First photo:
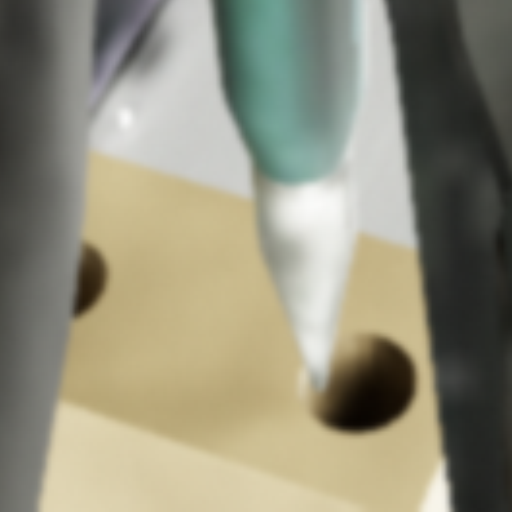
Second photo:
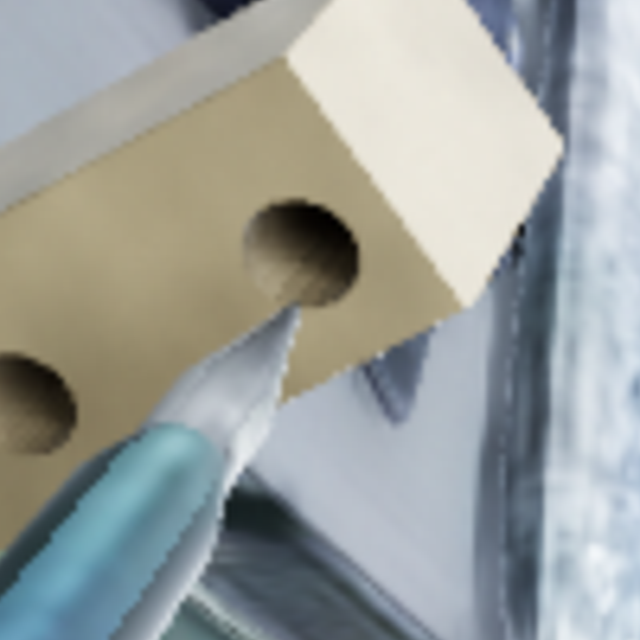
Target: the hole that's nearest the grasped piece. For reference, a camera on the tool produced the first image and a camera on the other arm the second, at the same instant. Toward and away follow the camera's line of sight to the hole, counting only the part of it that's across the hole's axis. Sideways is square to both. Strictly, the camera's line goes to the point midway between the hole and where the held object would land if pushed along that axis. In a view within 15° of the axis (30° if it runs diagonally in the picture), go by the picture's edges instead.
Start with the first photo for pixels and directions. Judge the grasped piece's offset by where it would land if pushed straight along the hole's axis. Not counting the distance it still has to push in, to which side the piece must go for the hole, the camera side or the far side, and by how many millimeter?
To the far side, 1.7 mm.
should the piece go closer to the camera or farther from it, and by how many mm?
farther from the camera, 1.7 mm
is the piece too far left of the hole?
yes
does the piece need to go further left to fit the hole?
no
